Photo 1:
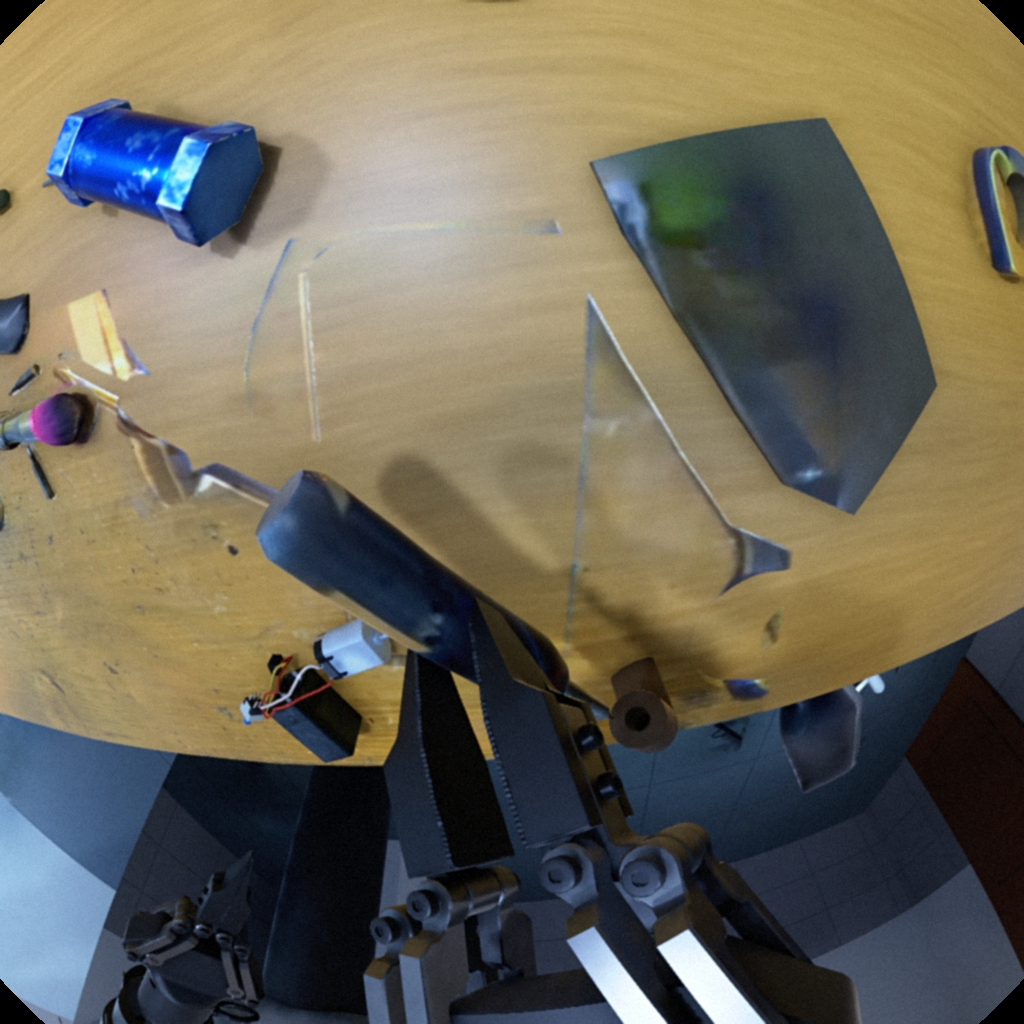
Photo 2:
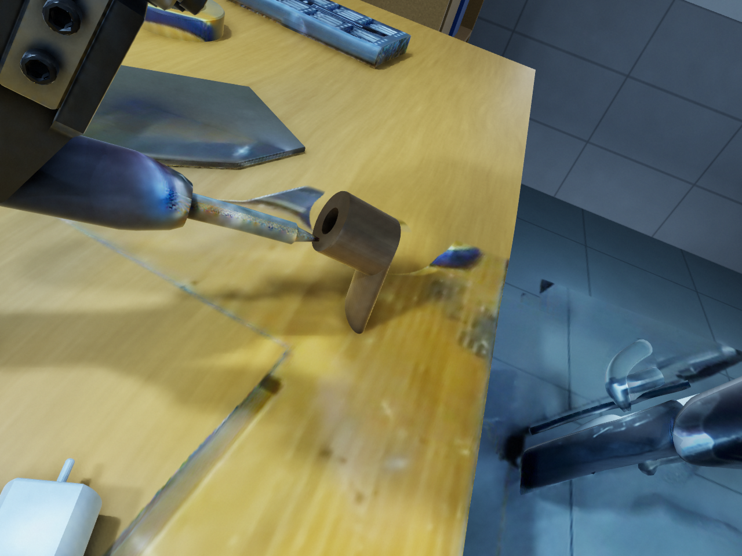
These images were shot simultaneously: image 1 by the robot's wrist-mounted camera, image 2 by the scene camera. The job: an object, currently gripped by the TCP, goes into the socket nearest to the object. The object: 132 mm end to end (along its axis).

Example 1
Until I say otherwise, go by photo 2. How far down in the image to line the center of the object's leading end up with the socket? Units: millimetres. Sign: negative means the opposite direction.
-6.9

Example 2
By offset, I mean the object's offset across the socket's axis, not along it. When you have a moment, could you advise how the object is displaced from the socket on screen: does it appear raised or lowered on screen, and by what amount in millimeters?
Lowered, 6.9 mm

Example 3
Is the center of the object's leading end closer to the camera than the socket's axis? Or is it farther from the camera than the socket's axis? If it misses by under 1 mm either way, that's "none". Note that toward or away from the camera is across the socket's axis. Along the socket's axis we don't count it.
closer

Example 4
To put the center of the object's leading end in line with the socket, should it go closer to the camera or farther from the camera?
farther

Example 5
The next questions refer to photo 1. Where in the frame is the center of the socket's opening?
[637, 718]

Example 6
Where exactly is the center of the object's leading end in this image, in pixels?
[612, 718]

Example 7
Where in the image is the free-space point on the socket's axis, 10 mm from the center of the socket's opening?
[629, 714]

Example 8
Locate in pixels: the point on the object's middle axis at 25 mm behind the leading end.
[576, 697]

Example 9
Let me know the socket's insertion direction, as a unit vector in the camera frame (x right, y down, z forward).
[0.49, 0.53, 0.69]

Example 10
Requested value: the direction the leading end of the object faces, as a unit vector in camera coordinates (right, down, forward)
[0.62, 0.57, 0.54]

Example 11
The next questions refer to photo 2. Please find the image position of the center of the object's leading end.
[319, 240]

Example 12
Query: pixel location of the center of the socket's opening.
[330, 220]

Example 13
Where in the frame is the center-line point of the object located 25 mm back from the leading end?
[241, 222]

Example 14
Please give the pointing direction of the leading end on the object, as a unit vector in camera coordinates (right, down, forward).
[0.85, 0.17, 0.50]

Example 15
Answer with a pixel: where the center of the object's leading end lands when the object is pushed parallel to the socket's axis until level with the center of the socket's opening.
[325, 243]

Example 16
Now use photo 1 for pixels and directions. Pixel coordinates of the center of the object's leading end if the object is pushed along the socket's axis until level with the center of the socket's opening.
[615, 719]

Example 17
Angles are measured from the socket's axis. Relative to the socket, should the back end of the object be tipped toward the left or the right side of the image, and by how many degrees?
Toward the right side, 9 degrees

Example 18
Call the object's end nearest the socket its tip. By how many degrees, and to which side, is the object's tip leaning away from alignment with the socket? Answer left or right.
9 degrees, right
